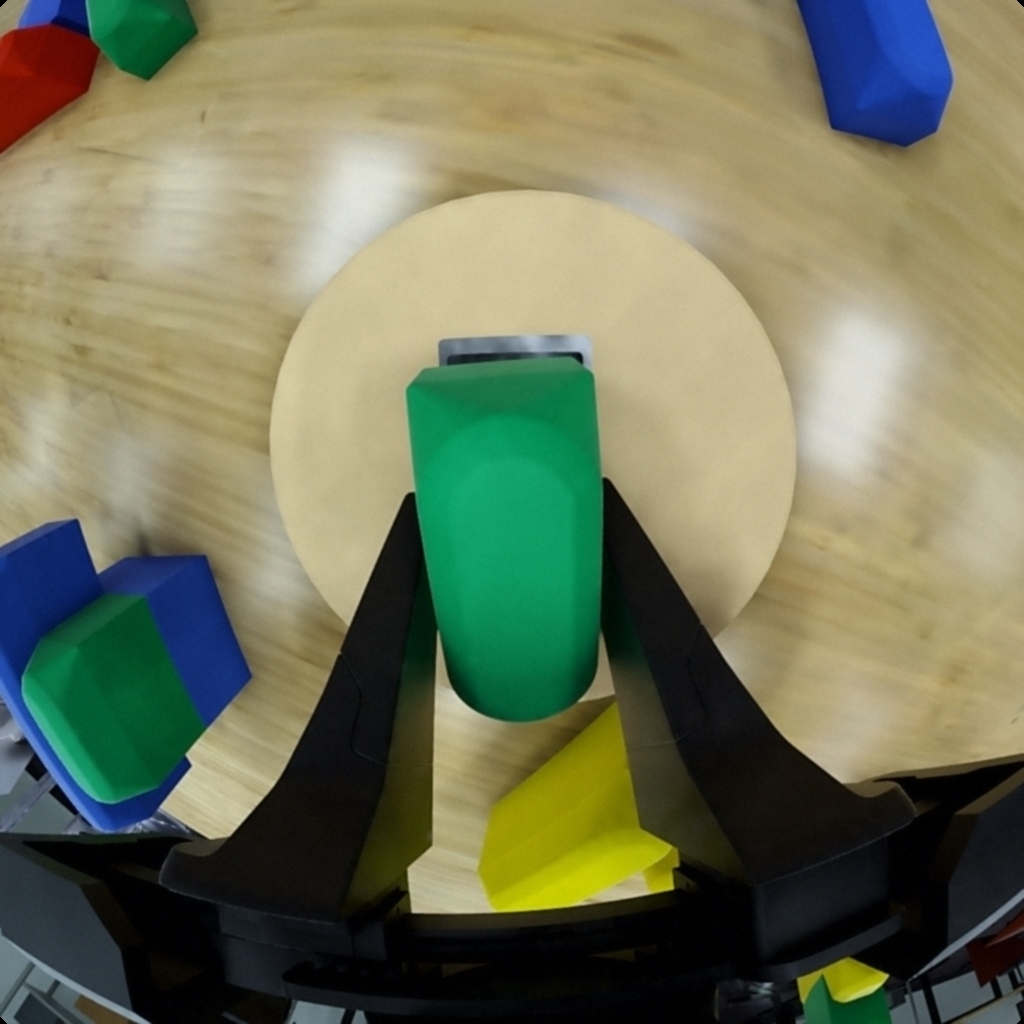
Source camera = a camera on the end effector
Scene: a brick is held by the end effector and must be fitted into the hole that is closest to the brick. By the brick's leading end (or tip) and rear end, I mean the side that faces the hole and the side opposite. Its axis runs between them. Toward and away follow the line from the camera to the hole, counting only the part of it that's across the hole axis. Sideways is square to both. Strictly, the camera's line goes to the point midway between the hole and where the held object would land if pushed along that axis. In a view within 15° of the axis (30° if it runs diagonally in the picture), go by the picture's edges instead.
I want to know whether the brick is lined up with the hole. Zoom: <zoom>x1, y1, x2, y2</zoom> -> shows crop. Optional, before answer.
<zoom>300, 290, 760, 750</zoom>
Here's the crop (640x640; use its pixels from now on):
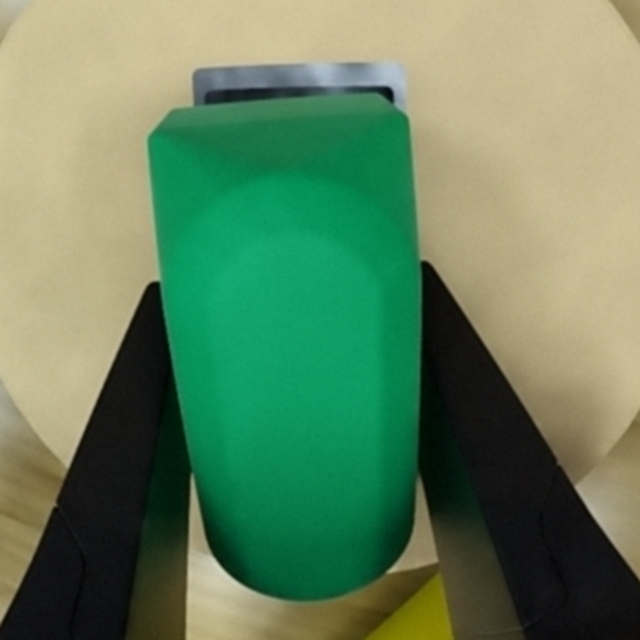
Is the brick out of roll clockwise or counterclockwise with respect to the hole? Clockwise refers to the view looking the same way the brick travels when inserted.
counterclockwise
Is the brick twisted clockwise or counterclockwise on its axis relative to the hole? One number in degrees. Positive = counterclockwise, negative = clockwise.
2
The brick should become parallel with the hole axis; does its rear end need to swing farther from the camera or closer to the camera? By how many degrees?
1° closer
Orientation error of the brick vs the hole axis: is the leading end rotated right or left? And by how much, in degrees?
12° left
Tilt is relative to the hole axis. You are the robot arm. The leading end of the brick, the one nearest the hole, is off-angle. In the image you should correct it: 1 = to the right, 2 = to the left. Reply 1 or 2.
1
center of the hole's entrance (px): [302, 268]
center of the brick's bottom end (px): [290, 300]
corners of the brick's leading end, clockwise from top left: [165, 109], [383, 92], [389, 453], [216, 467]
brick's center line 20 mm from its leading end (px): [296, 362]
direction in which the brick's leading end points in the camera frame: [-0.05, -0.42, 0.91]
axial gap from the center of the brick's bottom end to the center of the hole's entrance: 18 mm
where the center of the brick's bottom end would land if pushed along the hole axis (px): [304, 269]
